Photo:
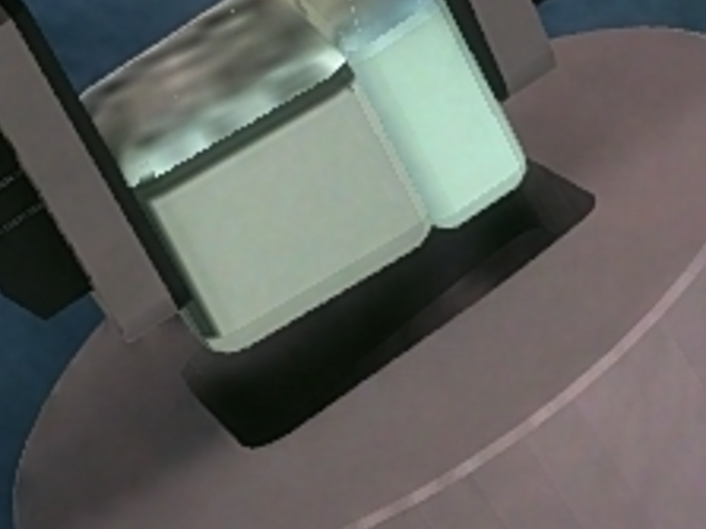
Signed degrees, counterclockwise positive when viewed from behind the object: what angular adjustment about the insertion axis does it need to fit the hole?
+4
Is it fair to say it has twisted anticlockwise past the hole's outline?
No
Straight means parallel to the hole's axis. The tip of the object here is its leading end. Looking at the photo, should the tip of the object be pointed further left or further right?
It should be pointed further right.
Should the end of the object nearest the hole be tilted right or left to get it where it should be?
right
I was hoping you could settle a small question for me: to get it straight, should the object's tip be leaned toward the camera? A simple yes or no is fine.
Yes
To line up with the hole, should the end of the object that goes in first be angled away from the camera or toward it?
toward
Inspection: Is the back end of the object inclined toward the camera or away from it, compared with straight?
The back end is inclined 5° toward the camera.
